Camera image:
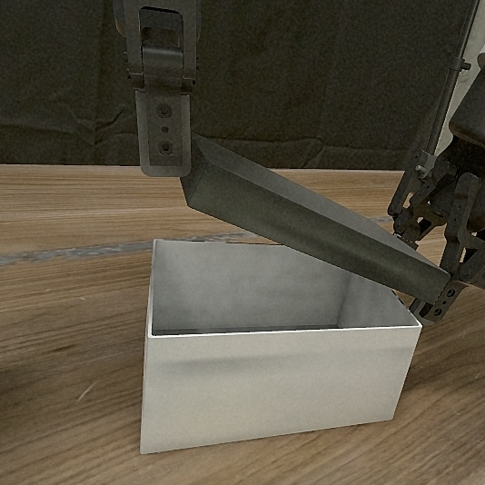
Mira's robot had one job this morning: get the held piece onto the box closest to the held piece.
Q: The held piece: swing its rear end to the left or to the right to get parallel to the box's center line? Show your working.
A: Bottom at [300, 230]
20 mm back along its center line: [314, 203]
If it were straight, that would be at [306, 201]
The difference has a component of 8.8 px to the right
At about 1.57 px/mm, that's 8.8 / 1.57 = 5.6 mm
Its rear end leans asin(5.6 / 20) = 16° that way, so its bottom points to the left
Answer: Left

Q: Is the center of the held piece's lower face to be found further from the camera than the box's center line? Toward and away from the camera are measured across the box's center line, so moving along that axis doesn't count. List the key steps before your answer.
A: Bottom at [300, 230], box at [281, 280]
Gap along the axis ≈ 34.4 mm
Pushed straight on, it lands at [291, 276]
Its miss has a component of 6.0 px further from the camera
Scale that way ≈ 0.73 px/mm
Offset = 6.0 / 0.73 = 8.2 mm
Answer: Yes

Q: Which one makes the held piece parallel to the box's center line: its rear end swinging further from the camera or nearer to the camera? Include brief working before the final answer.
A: If it were straight, the held piece would be seen about 68° from end-on
It's seen about 80° from end-on
Its rear end leans 80 - 68 = 12° further from the camera, so its bottom points nearer to the camera
Answer: Nearer
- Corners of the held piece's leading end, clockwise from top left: [173, 158], [358, 242], [434, 305], [186, 206]
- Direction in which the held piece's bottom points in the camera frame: [-0.47, 0.87, 0.13]
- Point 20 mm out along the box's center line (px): [287, 253]
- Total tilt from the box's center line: 20 deg
